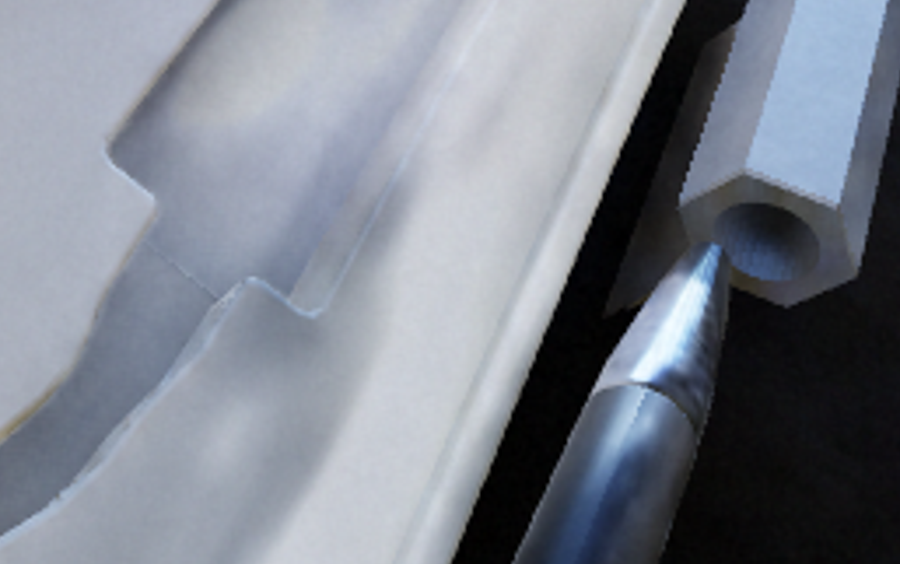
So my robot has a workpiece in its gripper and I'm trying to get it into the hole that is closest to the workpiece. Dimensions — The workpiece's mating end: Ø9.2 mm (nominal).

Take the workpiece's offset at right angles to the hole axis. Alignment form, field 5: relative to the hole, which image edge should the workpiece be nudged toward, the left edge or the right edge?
Right edge
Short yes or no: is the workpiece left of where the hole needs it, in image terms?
Yes
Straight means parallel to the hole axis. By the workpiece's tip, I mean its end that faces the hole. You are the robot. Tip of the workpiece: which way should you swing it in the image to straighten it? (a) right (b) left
b
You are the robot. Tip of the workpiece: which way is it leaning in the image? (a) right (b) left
a
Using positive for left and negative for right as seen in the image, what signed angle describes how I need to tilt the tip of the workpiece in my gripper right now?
3°
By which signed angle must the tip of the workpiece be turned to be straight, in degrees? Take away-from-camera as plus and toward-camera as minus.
-9°
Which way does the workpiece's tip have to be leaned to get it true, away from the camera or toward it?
Toward
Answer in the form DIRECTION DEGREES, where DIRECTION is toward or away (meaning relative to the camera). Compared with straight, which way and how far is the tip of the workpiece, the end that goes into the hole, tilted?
away 9
